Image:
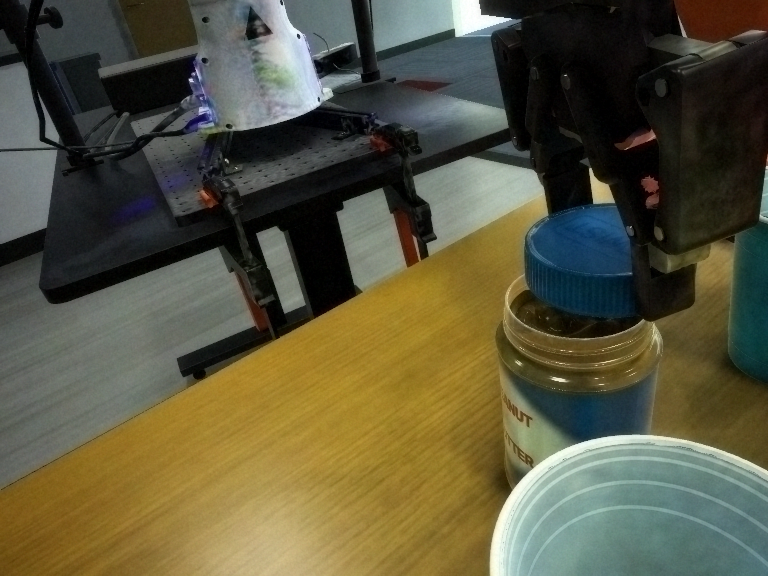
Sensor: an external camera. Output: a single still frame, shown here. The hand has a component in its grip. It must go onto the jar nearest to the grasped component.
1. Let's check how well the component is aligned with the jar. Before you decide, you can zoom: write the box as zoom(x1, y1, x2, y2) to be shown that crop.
zoom(448, 170, 768, 490)
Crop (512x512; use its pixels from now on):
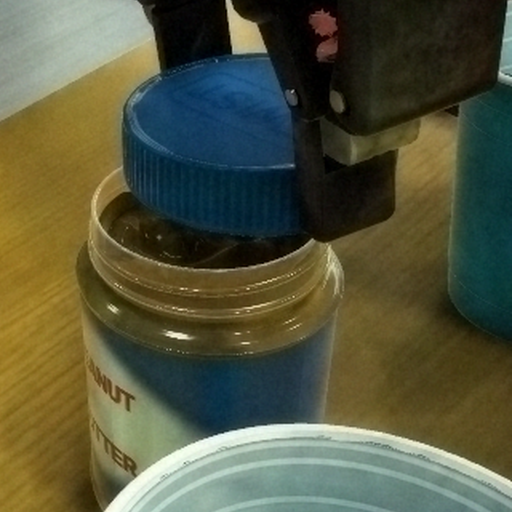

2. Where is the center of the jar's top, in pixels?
(205, 202)

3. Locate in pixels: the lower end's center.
(252, 164)

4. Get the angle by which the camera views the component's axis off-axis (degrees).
59°

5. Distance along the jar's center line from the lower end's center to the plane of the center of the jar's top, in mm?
4.8 mm

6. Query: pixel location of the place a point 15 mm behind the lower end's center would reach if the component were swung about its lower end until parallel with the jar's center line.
(254, 118)

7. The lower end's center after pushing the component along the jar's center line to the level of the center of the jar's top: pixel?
(251, 178)

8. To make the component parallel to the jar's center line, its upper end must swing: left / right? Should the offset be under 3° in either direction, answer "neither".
neither

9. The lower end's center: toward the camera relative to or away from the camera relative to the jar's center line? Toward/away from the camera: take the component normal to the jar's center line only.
Away
